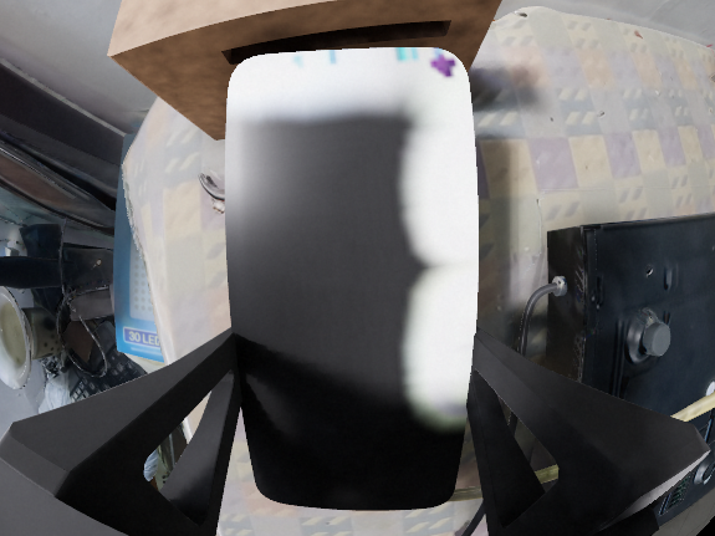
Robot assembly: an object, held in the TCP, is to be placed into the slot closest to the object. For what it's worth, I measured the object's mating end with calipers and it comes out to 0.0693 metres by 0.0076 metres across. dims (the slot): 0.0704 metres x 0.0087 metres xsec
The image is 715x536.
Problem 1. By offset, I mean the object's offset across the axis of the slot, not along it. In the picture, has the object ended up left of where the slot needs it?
No
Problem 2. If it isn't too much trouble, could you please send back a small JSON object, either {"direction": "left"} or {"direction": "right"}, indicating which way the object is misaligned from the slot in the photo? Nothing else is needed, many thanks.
{"direction": "right"}
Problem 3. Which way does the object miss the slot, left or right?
right
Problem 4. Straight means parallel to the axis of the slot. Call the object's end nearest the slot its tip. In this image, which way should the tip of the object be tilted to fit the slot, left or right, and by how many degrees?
Left, 5.3 degrees
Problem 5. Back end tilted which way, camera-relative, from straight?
Away from the camera.
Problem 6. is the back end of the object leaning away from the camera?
yes
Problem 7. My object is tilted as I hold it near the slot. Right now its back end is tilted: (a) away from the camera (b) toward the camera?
a
